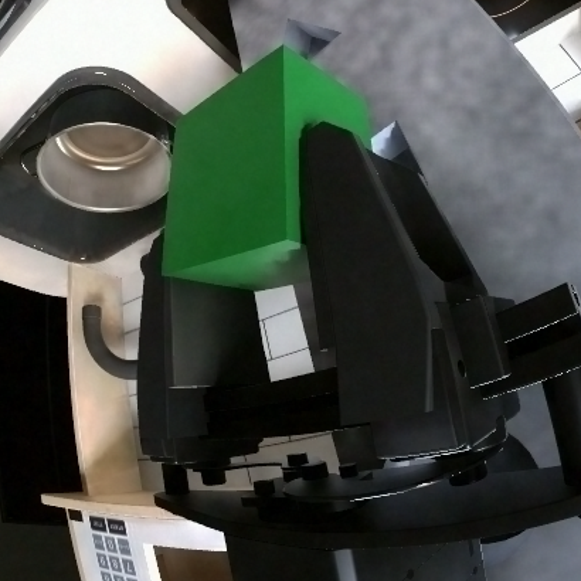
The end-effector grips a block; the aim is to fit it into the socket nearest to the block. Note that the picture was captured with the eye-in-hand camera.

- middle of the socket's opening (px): [363, 219]
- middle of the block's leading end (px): [309, 200]
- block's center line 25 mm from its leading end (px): [223, 167]
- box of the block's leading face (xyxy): [256, 101, 385, 291]
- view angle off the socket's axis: 36 degrees
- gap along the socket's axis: 25.6 mm
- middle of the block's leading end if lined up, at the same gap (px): [303, 197]
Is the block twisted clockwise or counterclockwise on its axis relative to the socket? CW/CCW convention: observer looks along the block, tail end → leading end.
clockwise
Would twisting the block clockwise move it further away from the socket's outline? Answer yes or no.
Yes
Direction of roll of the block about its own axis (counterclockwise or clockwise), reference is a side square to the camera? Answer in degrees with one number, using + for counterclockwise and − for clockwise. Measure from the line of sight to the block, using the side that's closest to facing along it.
31
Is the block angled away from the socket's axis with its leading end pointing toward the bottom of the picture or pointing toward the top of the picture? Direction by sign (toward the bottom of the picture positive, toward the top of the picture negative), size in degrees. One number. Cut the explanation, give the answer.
0
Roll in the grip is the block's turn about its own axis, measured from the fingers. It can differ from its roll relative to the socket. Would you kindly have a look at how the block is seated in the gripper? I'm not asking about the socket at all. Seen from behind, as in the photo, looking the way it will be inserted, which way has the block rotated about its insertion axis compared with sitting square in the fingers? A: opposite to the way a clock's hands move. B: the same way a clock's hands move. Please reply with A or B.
B
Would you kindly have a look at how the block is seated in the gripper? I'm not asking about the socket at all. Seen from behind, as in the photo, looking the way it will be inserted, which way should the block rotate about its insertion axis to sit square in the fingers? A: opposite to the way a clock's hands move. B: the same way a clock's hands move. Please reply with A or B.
A
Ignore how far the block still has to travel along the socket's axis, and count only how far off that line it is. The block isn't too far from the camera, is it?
No, it isn't.
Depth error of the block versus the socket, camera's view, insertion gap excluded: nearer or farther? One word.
nearer
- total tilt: 1 degree
